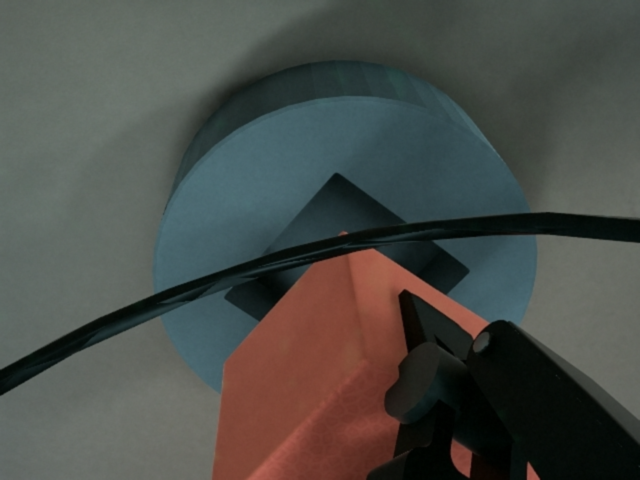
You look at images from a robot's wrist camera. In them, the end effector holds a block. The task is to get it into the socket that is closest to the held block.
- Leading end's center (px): [357, 344]
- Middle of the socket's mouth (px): [347, 284]
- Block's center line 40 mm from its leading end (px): [374, 437]
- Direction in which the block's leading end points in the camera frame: [-0.06, -0.49, 0.87]
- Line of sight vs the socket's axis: 32°
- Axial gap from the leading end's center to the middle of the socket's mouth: 29 mm
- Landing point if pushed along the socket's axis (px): [349, 294]

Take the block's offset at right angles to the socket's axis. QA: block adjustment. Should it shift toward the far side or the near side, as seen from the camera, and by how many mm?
Near side, 4 mm

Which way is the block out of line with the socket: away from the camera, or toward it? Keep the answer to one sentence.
It is out of line away from the camera.

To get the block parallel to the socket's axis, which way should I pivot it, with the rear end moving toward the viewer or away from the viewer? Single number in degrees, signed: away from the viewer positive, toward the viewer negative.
-1

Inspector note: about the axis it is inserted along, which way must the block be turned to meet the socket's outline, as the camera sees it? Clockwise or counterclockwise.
clockwise

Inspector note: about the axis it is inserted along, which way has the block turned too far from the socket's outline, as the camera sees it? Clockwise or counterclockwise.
counterclockwise
